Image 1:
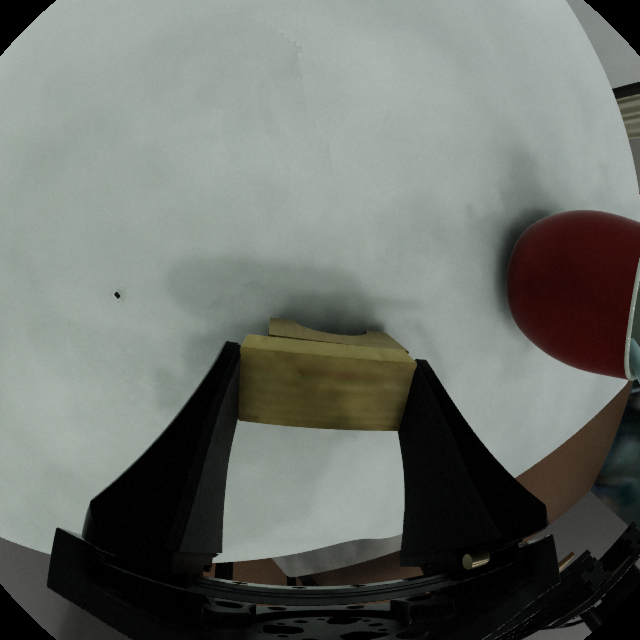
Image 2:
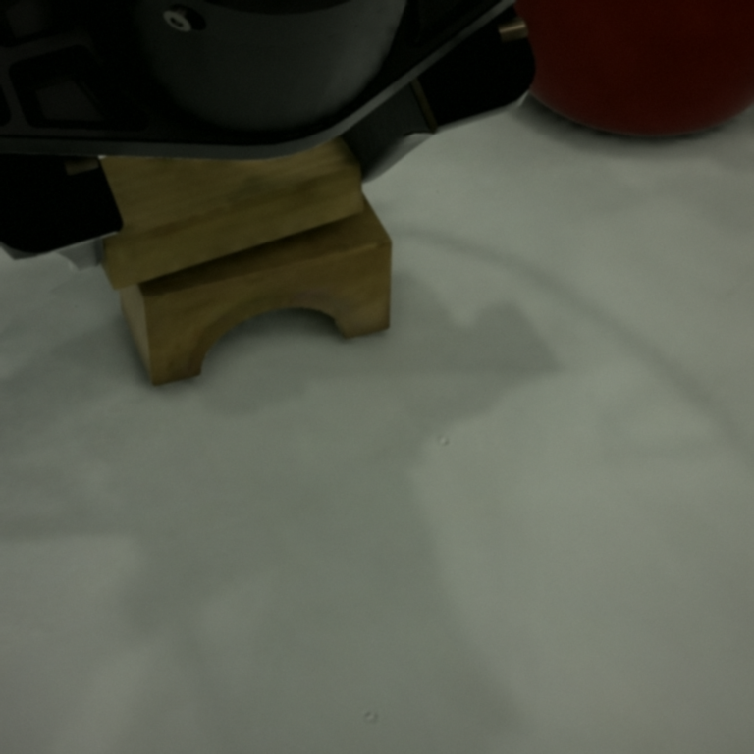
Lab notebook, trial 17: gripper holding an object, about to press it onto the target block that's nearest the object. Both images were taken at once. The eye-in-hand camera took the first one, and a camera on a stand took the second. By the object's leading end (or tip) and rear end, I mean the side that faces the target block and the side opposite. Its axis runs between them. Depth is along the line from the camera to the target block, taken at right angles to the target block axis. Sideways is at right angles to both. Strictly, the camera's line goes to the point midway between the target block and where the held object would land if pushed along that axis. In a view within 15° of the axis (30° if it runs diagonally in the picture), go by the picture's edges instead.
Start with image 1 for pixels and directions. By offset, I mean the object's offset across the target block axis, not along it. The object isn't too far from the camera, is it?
No, it isn't.
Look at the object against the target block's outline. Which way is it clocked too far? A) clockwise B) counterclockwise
B
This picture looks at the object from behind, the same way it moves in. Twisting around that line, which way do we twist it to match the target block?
Clockwise.
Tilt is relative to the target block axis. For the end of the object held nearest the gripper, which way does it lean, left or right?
left
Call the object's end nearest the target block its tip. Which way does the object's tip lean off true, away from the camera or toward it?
Away
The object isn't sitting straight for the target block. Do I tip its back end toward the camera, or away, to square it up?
Away
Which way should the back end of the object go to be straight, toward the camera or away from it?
Away from the camera, by 2.0°.
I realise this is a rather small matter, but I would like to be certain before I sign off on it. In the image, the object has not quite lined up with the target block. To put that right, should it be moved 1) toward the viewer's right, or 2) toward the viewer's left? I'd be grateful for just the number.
1
